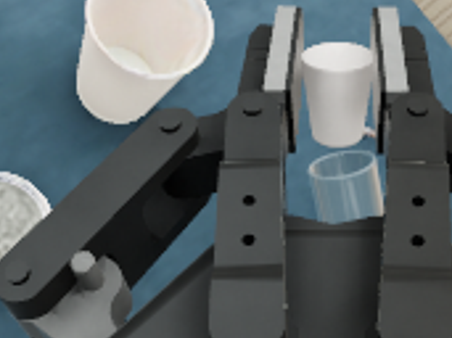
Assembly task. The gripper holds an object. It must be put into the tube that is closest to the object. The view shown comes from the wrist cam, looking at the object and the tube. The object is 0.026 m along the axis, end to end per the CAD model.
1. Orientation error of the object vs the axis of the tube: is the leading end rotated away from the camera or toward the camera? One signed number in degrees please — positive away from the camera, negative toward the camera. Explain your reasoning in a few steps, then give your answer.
If it were straight, the object would be seen about 71° from end-on
It's seen about 61° from end-on
Its rear end leans 71 - 61 = 10° toward the camera, so its leading end points away from the camera
Final answer: 10
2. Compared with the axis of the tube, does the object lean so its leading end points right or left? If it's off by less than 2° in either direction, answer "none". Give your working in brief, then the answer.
Leading end at [337, 135]
20 mm back along its center line: [337, 74]
If it were straight, that would be at [325, 71]
The difference has a component of 11.6 px right
At about 3.47 px/mm, that's 11.6 / 3.47 = 3.3 mm
Its rear end leans asin(3.3 / 20) = 9° that way, so its leading end points left
Final answer: Left
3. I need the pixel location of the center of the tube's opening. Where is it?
[341, 162]
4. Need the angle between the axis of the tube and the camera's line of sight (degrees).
68
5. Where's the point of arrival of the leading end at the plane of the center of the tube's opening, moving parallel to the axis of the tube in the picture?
[342, 162]
